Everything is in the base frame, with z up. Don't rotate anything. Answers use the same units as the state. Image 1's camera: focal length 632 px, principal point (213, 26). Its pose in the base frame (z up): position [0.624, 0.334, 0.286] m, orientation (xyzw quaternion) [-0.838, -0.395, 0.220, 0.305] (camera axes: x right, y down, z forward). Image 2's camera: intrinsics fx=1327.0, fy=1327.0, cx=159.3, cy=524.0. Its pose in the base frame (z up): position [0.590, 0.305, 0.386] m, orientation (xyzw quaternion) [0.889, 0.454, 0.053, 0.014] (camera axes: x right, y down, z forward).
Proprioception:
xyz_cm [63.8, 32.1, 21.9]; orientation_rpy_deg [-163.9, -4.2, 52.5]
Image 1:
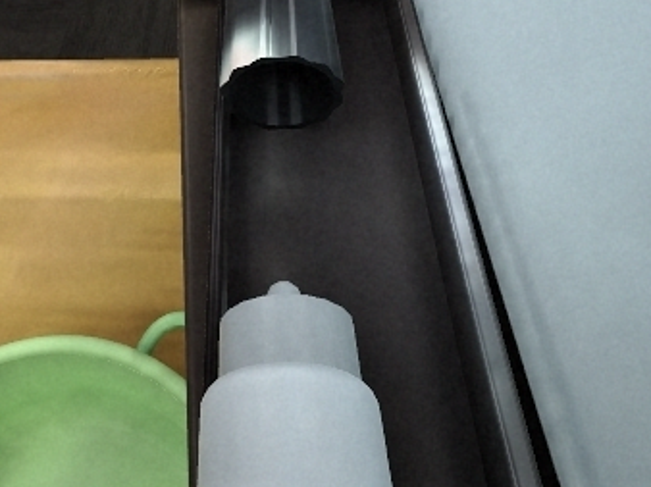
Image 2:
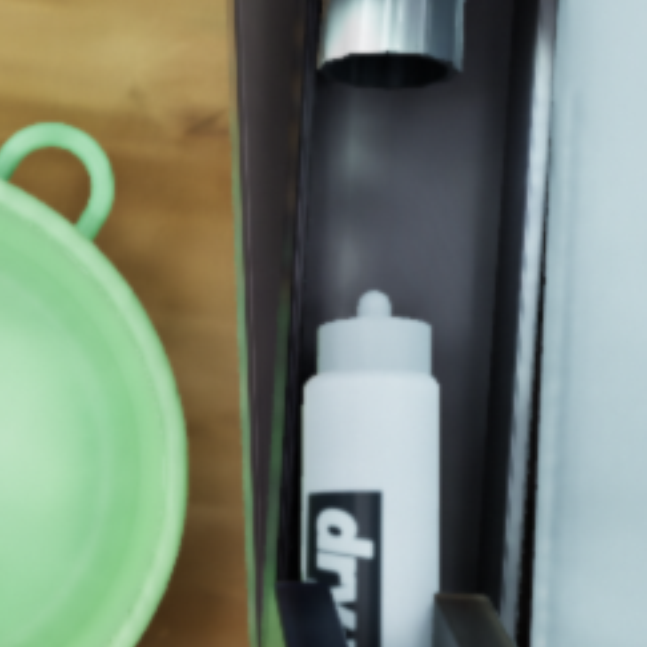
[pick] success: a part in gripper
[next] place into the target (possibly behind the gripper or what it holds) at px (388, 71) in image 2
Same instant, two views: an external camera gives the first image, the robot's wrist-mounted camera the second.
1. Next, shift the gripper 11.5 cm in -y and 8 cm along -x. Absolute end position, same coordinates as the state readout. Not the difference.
[55.8, 20.6, 21.9]
